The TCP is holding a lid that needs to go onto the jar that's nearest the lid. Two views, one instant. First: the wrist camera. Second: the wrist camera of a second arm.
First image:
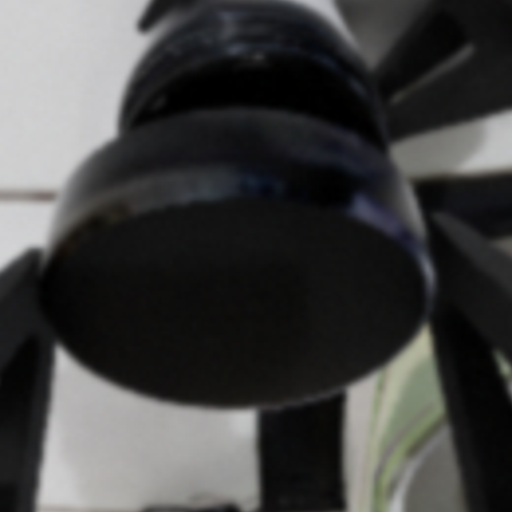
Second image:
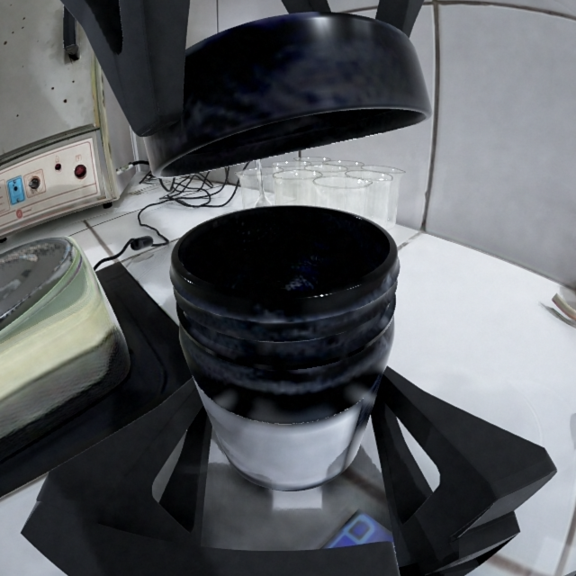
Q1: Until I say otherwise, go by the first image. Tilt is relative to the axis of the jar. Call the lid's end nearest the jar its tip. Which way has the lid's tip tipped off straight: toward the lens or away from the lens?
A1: Toward the lens, by 15.3°.

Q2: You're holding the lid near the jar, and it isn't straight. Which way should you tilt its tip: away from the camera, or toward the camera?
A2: away

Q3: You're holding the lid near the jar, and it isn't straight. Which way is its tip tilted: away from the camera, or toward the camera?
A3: toward

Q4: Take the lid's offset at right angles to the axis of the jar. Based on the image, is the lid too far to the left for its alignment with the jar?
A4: Yes

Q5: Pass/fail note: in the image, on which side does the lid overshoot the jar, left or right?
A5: Left

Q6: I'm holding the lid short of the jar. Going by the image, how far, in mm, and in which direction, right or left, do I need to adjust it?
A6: 3.5 mm, right

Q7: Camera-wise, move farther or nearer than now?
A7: Farther

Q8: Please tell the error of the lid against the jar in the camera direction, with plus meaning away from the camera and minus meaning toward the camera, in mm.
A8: -0.6 mm
